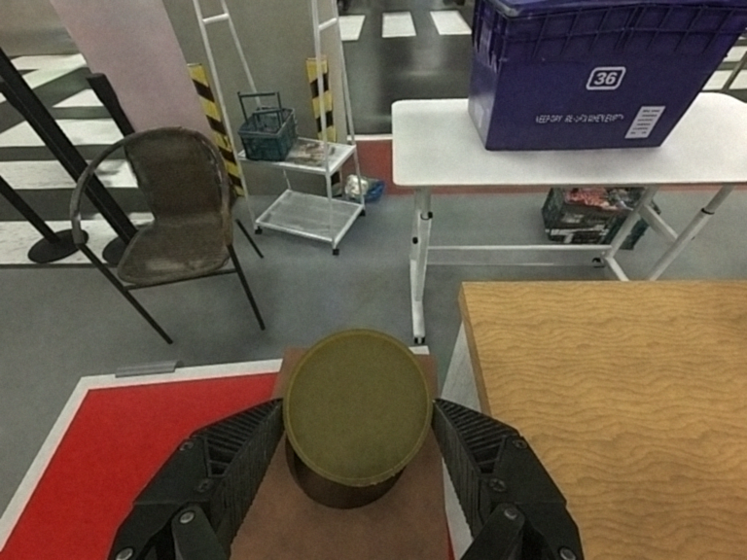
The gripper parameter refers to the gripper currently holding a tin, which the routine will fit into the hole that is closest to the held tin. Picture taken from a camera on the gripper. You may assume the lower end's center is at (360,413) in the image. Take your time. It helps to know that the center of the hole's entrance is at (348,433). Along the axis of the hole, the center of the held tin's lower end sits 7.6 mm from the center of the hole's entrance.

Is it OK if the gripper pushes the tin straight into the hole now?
Not yet. Tilt the tin's top 10° further from the camera, pivoting on its lower end. Move the tin 9.7 mm to the left and 6.6 mm nearer to the camera. Then push it straight in.
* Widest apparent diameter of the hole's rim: 136 px
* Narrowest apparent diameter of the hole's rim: 124 px
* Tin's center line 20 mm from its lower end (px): (359,405)
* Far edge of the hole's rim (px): (337,376)
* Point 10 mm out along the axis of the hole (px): (346,427)
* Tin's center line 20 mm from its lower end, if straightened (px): (358,399)
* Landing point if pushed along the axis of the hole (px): (361,418)
